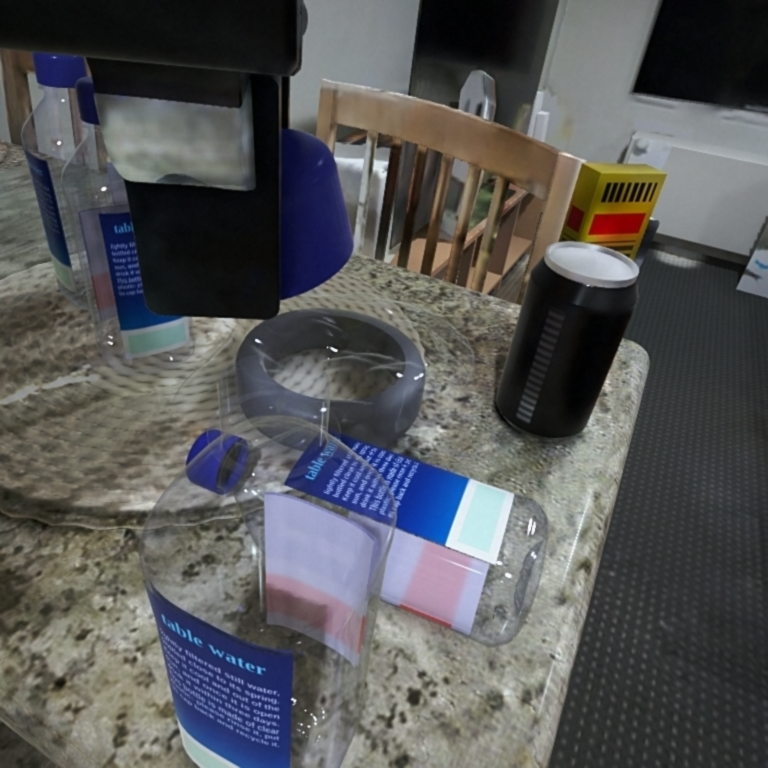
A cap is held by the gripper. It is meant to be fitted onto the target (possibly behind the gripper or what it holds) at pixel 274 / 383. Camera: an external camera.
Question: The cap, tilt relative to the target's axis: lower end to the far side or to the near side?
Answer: Far side

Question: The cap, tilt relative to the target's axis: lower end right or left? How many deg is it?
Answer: Right, 15.5 deg

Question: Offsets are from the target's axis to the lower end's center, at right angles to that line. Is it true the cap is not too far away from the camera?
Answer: Yes

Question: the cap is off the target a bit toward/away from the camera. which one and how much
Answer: toward, 2 mm

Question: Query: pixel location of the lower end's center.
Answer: x=275, y=257

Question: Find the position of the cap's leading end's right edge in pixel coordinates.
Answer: x=353, y=241

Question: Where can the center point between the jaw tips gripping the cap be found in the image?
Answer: x=228, y=252

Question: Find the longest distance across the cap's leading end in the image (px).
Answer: 162 px

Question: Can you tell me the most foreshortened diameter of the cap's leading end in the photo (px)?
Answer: 81 px

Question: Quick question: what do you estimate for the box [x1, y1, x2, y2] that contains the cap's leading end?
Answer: [196, 217, 354, 306]

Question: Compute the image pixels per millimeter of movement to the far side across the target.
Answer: 2.6

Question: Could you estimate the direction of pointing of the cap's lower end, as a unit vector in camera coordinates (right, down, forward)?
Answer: [0.14, 0.71, 0.69]

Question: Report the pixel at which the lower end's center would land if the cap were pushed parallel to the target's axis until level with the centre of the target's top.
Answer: x=275, y=387

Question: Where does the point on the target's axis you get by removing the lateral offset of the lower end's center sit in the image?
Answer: x=274, y=254
